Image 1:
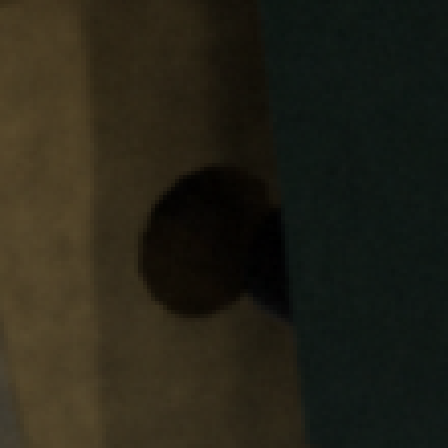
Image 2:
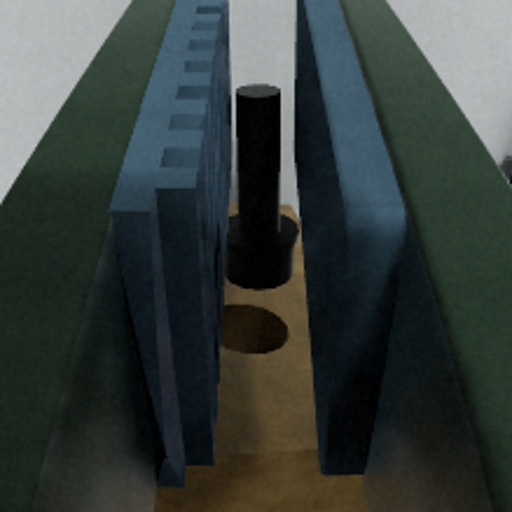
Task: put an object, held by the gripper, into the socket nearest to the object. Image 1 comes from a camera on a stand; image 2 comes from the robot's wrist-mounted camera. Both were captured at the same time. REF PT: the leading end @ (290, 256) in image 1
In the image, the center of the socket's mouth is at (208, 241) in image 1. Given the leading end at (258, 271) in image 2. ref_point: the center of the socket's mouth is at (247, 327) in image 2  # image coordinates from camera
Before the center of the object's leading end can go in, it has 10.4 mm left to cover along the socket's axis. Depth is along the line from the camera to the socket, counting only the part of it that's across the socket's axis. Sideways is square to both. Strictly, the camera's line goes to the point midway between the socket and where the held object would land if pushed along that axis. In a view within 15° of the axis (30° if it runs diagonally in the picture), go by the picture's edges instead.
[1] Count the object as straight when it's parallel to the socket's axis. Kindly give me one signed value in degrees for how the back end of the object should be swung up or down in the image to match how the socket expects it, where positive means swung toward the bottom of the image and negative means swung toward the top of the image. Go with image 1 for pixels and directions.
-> +5°

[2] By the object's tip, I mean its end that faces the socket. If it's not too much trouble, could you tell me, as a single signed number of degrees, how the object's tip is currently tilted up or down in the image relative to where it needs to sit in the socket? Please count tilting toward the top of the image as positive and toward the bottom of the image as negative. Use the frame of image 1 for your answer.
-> -5°
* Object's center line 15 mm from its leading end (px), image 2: (258, 158)

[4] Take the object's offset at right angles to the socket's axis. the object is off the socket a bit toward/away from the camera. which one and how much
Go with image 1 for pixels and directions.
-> toward, 1.5 mm
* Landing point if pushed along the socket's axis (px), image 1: (210, 206)

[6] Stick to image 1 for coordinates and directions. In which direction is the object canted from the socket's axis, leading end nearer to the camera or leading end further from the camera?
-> Nearer

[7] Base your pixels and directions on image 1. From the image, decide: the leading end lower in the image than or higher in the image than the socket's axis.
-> Higher
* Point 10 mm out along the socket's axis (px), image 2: (258, 264)
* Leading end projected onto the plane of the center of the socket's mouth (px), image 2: (246, 339)

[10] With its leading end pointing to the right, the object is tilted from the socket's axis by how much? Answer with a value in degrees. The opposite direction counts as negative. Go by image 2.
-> 9

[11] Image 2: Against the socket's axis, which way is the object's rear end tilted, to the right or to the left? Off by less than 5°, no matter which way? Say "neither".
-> Left
